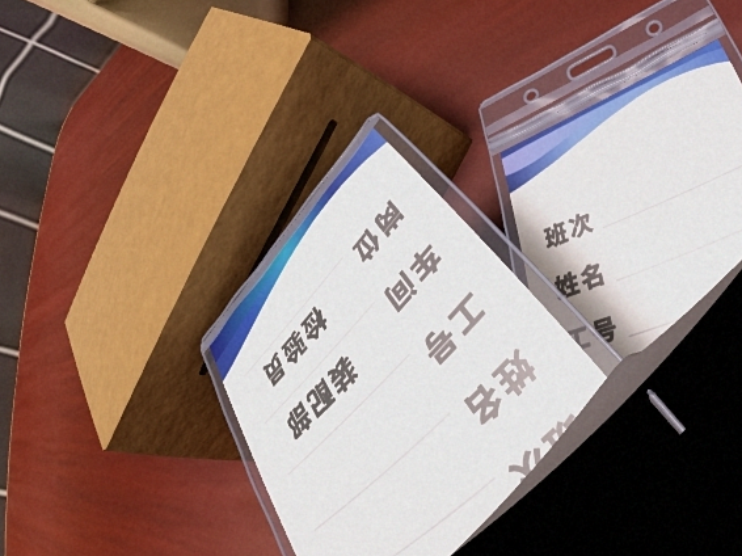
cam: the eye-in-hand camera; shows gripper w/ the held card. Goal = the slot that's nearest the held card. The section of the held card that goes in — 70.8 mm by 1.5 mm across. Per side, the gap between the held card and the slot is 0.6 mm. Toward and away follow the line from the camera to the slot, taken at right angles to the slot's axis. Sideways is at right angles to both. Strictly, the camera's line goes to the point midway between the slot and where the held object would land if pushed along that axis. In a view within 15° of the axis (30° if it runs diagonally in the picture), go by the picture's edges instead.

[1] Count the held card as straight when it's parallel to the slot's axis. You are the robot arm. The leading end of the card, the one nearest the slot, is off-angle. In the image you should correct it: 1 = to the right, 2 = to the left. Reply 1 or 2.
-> 2
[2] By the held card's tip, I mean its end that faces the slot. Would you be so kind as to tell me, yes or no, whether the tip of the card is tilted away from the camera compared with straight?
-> No
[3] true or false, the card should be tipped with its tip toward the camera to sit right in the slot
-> false
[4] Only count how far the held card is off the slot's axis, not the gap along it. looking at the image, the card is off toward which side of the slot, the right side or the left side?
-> the right side
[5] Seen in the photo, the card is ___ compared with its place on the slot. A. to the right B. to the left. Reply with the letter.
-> A
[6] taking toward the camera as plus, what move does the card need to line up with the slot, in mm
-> -6.6 mm
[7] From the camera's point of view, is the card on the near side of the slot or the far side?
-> The near side.
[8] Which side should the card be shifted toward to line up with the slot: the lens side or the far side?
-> the far side
